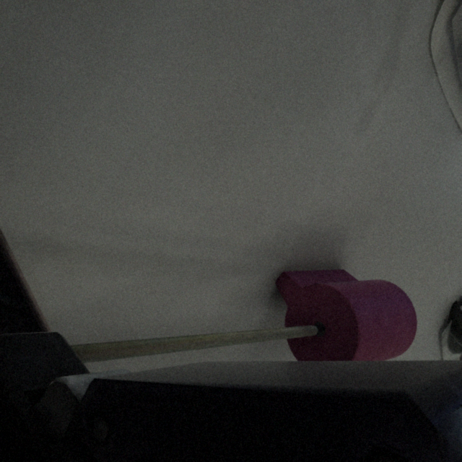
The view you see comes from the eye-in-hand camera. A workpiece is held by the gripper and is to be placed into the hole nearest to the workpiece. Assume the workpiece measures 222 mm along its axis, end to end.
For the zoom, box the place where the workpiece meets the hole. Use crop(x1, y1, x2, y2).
crop(270, 270, 370, 370)
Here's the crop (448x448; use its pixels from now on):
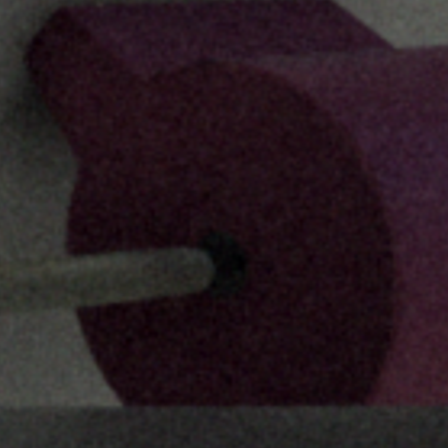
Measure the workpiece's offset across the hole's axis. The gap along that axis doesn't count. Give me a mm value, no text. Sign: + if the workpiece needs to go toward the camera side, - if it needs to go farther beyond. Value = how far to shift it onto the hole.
2
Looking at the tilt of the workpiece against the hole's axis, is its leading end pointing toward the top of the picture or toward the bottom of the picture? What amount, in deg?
Down, 2°
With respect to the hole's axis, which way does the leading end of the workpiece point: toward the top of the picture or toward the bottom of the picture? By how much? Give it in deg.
Down, 2°
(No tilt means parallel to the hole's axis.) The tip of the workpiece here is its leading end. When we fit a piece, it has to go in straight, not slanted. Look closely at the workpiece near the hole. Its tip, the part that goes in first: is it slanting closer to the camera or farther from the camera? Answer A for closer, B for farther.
B
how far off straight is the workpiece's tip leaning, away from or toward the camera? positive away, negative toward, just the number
+5°
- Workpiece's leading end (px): (201,268)
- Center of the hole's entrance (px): (220,264)
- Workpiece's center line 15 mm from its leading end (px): (116,277)
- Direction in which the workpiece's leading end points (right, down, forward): [0.67, 0.09, 0.74]
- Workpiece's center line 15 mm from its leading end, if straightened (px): (106,284)
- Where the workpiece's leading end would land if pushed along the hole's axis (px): (206,268)
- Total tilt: 5°
